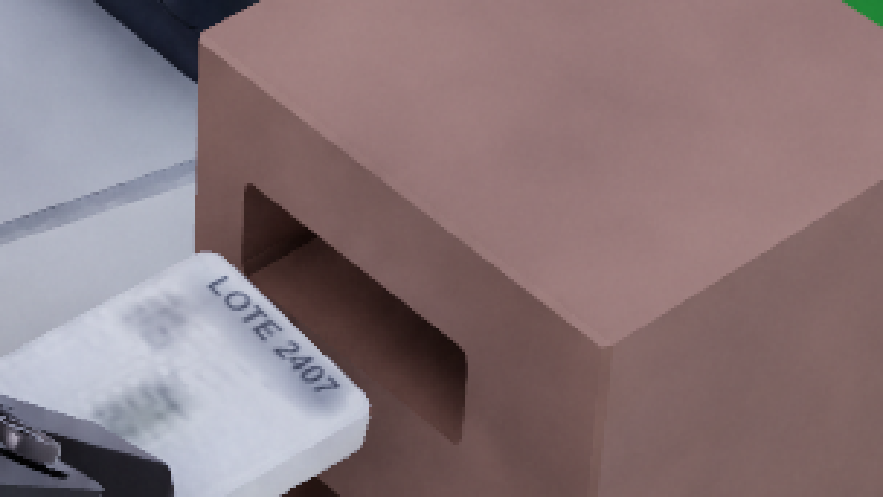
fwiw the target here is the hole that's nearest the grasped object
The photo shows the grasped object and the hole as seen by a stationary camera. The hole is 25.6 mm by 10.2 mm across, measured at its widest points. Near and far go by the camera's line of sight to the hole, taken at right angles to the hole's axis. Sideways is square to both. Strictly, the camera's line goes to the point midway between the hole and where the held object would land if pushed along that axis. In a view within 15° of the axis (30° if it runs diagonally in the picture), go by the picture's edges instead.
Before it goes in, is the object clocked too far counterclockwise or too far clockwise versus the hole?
clockwise
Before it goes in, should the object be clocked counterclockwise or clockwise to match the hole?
counterclockwise
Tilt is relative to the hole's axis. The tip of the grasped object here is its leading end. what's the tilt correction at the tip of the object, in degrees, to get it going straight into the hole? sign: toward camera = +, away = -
+2°
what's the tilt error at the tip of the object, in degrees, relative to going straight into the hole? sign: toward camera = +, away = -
-2°
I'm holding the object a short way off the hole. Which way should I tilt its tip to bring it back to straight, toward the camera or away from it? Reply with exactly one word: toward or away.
toward
